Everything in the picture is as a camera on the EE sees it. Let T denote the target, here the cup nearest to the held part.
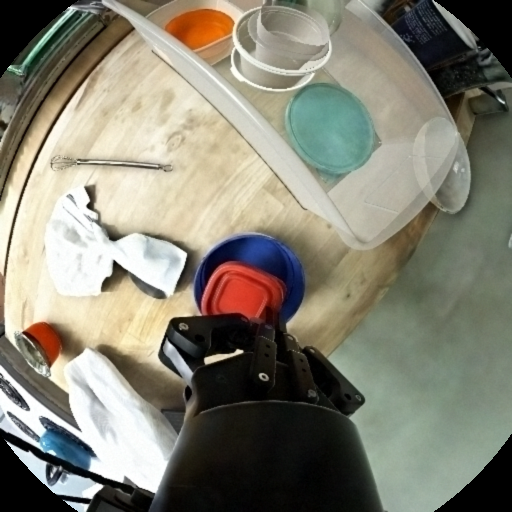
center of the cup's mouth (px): (250, 291)
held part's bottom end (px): (243, 299)
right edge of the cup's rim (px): (303, 279)
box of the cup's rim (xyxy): [195, 237, 303, 336]
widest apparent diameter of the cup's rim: 108 px
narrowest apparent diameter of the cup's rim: 98 px
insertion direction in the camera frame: [-0.14, -0.25, 0.96]
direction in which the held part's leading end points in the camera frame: [0.06, -0.18, 0.98]
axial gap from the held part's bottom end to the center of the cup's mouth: 7.6 mm
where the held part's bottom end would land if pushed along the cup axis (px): (243, 296)
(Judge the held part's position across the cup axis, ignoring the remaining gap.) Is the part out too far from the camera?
Yes
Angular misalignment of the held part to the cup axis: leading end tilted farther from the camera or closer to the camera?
farther
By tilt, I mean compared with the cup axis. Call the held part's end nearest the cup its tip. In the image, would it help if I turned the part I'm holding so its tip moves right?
No
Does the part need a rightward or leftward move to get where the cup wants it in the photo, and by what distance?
Rightward, 8.1 mm
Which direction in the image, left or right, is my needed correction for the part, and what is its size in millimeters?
Right, 8.1 mm
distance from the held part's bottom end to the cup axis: 8.5 mm
